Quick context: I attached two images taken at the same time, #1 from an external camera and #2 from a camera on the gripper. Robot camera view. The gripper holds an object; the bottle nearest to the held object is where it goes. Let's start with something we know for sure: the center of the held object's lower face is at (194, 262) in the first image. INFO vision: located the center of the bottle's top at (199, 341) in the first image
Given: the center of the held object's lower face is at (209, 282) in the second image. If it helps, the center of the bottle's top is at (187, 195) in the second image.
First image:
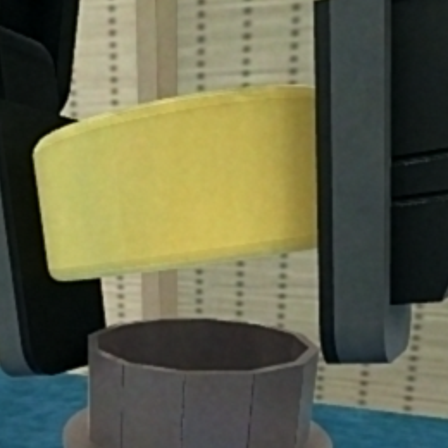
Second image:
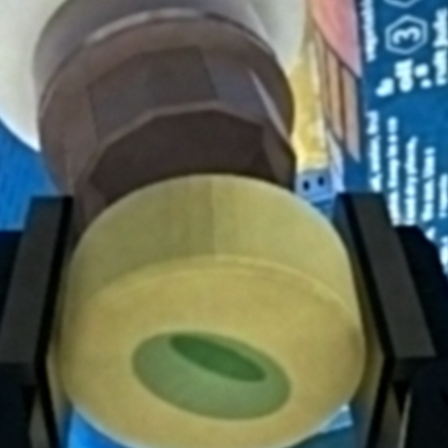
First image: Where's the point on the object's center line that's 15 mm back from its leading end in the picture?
(183, 147)
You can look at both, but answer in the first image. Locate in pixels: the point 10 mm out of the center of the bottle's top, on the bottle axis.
(203, 274)
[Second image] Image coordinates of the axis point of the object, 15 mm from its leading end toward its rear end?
(212, 361)
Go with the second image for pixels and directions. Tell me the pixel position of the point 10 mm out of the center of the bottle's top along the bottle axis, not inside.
(201, 242)
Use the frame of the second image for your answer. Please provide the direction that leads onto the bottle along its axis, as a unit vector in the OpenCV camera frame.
[-0.16, -0.70, 0.70]
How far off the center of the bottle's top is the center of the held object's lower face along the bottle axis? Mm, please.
13 mm
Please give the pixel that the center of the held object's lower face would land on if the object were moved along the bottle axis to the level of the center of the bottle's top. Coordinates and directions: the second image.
(192, 222)
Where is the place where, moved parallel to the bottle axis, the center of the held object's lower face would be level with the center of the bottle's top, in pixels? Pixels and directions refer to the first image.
(189, 350)
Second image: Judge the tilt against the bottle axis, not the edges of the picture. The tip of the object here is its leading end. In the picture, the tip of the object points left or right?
right
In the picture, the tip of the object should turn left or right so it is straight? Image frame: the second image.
left
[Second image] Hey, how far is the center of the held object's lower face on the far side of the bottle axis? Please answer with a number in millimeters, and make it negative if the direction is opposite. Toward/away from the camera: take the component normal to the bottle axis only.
6
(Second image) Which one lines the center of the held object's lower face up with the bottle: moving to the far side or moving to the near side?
near side
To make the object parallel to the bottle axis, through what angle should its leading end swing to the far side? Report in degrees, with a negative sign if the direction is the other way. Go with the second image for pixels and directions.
-5
